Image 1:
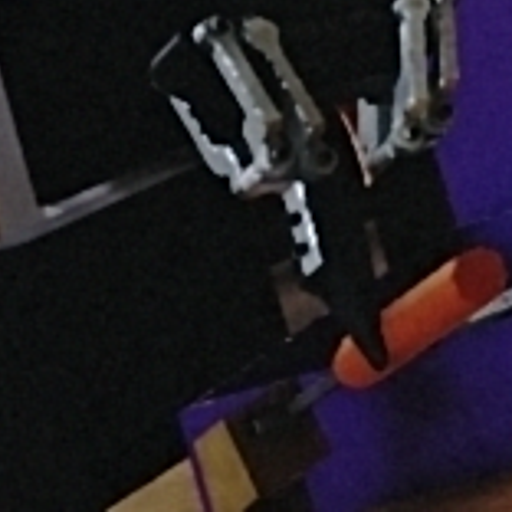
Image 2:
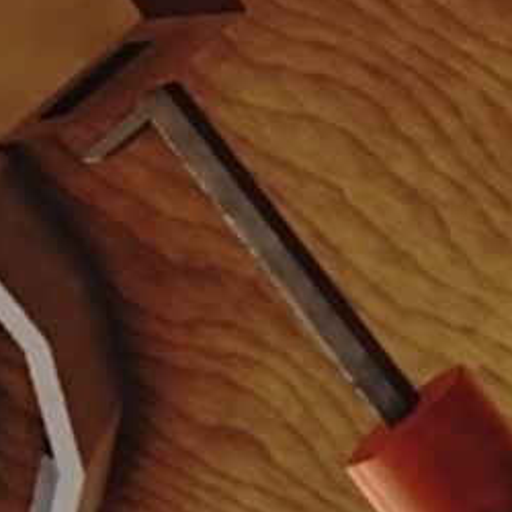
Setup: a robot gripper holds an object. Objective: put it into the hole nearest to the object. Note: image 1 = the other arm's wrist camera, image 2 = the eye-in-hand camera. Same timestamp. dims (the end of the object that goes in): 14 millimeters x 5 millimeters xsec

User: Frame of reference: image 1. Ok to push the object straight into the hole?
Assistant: No. Swing the object's rear end 2 degrees to the left, pivoting on its leading end. Turn it 3 degrees anticlockwise, as seen from its rear end. Shift the object 2 mm to the left and 2 mm toward the top of the picture. Then push it straight in.
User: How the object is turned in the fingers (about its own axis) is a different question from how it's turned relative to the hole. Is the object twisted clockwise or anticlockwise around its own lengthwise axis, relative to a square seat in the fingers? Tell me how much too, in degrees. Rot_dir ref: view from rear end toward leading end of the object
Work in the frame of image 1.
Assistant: 6 degrees anticlockwise
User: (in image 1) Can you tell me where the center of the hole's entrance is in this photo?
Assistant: (267, 415)
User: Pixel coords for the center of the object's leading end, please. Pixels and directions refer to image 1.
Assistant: (275, 418)
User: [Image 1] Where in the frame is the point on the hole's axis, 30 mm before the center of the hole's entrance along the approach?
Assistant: (306, 382)
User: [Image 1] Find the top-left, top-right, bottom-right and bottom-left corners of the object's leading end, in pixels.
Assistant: (252, 422), (293, 400), (299, 414), (257, 436)
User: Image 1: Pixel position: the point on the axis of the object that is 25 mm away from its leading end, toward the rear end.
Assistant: (310, 393)
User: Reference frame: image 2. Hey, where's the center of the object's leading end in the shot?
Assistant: (128, 116)
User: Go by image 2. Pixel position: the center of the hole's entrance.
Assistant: (95, 80)
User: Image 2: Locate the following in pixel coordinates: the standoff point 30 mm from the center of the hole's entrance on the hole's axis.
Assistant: (237, 279)
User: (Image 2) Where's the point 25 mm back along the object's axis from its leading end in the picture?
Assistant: (249, 275)
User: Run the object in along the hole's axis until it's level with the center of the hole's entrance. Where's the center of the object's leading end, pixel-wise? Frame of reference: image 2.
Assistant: (103, 81)
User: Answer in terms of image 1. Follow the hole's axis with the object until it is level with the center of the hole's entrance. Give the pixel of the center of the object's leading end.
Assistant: (268, 424)
